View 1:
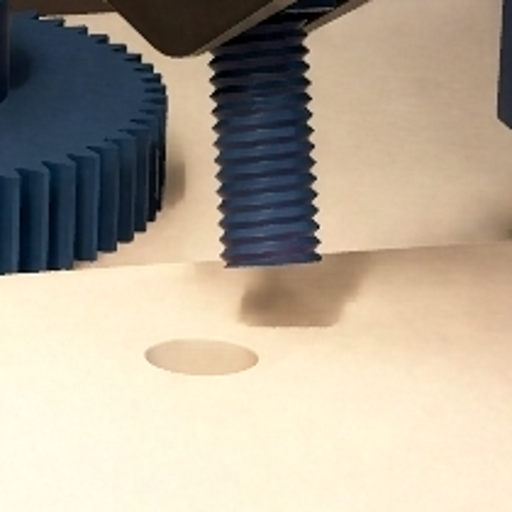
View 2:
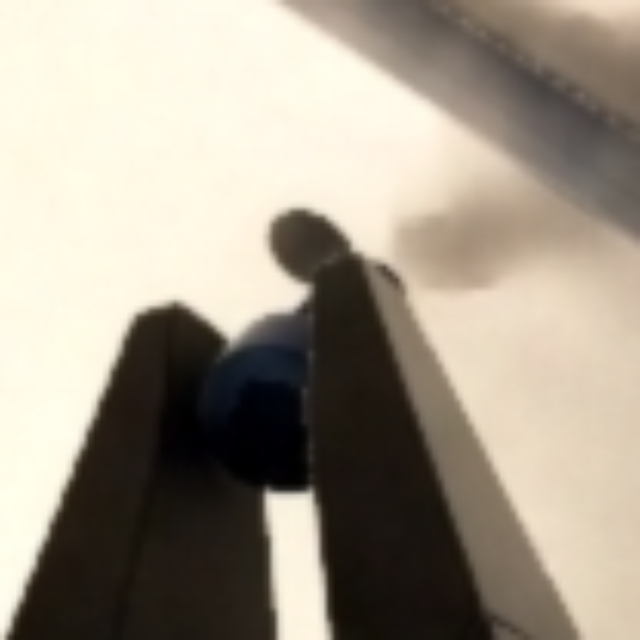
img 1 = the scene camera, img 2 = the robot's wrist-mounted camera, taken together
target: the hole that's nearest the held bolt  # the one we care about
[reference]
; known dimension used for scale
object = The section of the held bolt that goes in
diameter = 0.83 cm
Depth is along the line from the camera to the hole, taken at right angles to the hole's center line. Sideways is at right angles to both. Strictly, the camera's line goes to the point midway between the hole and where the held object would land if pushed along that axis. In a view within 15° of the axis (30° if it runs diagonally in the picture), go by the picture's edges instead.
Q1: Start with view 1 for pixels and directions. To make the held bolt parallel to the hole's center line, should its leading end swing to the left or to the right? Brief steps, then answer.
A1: Leading end at [271, 264]
10 mm back along its center line: [263, 140]
If it were straight, that would be at [276, 146]
The difference has a component of 12.6 px to the left
At about 12.44 px/mm, that's 12.6 / 12.44 = 1.0 mm
Its rear end leans asin(1.0 / 10) = 6° that way, so its leading end points to the right
So: Left

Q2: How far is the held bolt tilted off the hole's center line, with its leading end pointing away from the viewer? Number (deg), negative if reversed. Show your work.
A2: If it were straight, the held bolt would be seen about 71° from end-on
It's seen about 88° from end-on
Its rear end leans 88 - 71 = 17° away from the viewer, so its leading end points toward the viewer
So: -17

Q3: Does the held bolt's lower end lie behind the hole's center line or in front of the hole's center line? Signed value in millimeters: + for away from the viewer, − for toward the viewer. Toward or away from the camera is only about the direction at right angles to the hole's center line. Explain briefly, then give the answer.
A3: View 1: leading end at [271, 264], hole at [201, 355]
View 2: leading end at [364, 297], hole at [309, 249]
Let g be the gap along the axis, d the offset away from view 1's camera, and s the offset to the right in view 1
s ≈ 5.3 mm
In view 1 it looks 7.6 mm out along the axis: 0.94 g + 0.34 d = 7.6
In view 2 it looks 0.5 mm out along the axis: 0.68 g - 0.71 d + 0.18 s = 0.5
Solving: g = 5.8 mm, d = 6.2 mm
So: +6.2

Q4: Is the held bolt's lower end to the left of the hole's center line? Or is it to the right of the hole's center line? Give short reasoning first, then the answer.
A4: Leading end at [271, 264], hole at [201, 355]
Gap along the axis ≈ 5.8 mm
Pushed straight in, it lands at [268, 331]
Its miss has a component of 65.6 px to the right
Scale that way ≈ 12.41 px/mm
Offset = 65.6 / 12.41 = 5.3 mm
So: Right
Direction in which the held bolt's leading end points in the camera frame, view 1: [0.06, 1.00, 0.06]
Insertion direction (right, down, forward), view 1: [-0.02, 0.93, 0.36]
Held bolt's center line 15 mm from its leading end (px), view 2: [319, 358]
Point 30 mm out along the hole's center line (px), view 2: [162, 442]
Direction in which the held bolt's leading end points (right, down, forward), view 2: [0.28, -0.21, 0.94]
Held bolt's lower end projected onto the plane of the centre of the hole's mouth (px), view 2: [387, 262]
